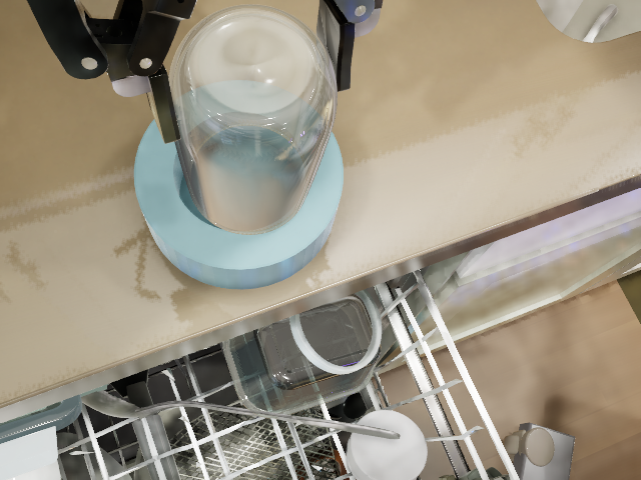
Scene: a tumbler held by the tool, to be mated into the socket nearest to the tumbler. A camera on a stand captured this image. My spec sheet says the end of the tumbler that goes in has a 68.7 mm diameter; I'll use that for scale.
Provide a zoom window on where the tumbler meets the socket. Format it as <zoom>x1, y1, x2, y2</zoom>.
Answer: <zoom>80, 0, 470, 390</zoom>
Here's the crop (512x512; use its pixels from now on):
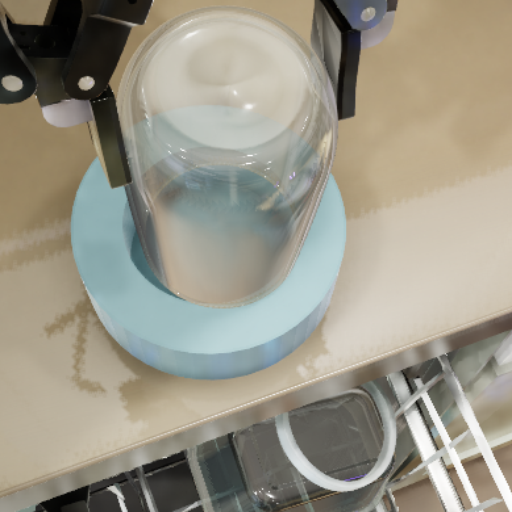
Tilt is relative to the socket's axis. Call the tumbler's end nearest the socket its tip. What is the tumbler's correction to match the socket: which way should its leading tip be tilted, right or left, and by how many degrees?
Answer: Right, 2 degrees
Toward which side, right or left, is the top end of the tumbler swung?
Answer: right
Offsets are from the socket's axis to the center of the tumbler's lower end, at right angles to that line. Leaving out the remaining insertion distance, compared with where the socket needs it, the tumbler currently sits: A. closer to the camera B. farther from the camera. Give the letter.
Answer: A
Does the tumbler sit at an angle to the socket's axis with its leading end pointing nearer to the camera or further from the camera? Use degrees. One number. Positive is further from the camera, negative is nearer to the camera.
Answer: 2
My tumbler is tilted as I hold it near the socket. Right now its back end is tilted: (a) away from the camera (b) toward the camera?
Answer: b
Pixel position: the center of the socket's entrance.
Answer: (210, 222)
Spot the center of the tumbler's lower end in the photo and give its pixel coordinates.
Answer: (221, 233)
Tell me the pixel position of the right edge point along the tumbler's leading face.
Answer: (300, 231)
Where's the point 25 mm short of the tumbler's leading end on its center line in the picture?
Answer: (223, 208)
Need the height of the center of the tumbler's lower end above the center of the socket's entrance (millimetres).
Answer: 3.6
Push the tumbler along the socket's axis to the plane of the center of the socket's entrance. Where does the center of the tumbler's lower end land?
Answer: (221, 237)
